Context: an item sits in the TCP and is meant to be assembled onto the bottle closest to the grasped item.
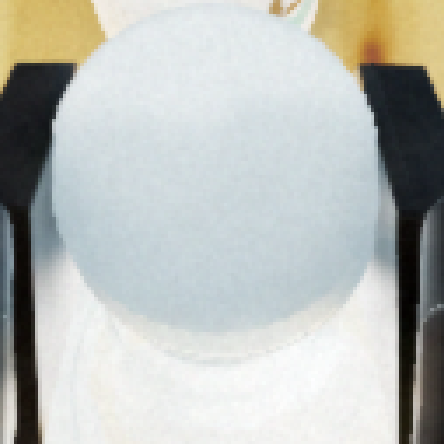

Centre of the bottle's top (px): [209, 260]
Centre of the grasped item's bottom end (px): [219, 197]
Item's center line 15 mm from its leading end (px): [210, 155]
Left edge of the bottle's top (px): [100, 263]
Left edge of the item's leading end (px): [64, 202]

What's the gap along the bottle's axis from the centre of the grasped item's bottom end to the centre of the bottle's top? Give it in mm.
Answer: Can't tell exactly when looking along the axis: roughly 16 to 34 mm. A side view would help.
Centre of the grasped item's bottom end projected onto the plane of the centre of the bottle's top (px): [229, 254]
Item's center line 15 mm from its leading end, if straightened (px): [212, 158]
